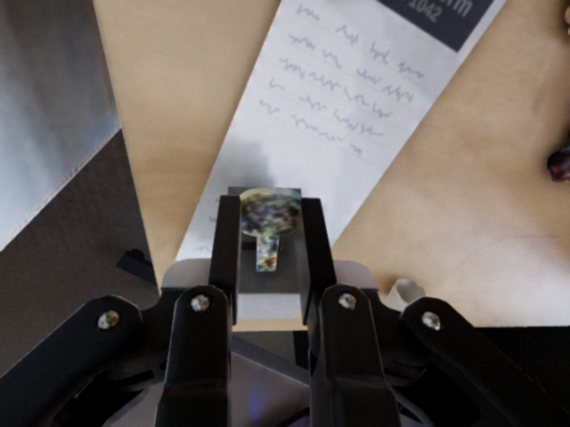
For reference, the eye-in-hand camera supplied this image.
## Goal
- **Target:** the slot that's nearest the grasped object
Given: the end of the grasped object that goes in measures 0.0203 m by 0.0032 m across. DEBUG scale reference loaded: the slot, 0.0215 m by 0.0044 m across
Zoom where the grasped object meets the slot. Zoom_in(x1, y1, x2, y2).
zoom_in(210, 160, 360, 310)
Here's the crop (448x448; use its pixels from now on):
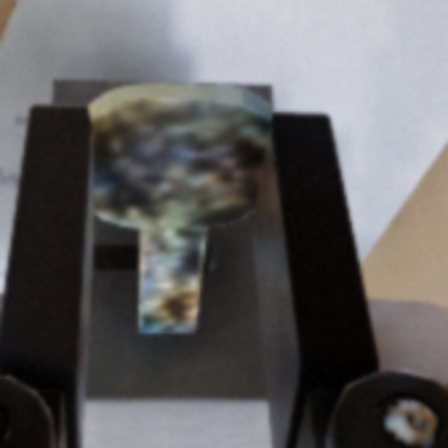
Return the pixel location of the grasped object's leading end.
(166, 324)
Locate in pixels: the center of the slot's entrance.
(146, 257)
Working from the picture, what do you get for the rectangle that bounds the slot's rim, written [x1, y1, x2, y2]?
[76, 243, 214, 271]
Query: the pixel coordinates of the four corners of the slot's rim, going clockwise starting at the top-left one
(78, 243), (214, 245), (214, 271), (76, 269)
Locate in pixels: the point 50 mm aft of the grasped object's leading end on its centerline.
(182, 113)
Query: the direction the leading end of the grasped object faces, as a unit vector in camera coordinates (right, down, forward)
[-0.08, 0.60, 0.80]
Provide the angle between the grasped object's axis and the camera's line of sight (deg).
28 degrees
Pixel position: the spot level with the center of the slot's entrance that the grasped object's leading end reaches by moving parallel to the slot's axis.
(166, 326)
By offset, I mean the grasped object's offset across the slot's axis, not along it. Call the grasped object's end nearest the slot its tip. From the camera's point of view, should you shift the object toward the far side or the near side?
The far side
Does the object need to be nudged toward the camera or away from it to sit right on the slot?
Away from it
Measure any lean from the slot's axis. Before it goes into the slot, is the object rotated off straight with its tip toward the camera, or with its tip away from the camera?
It's rotated with its tip toward the camera.
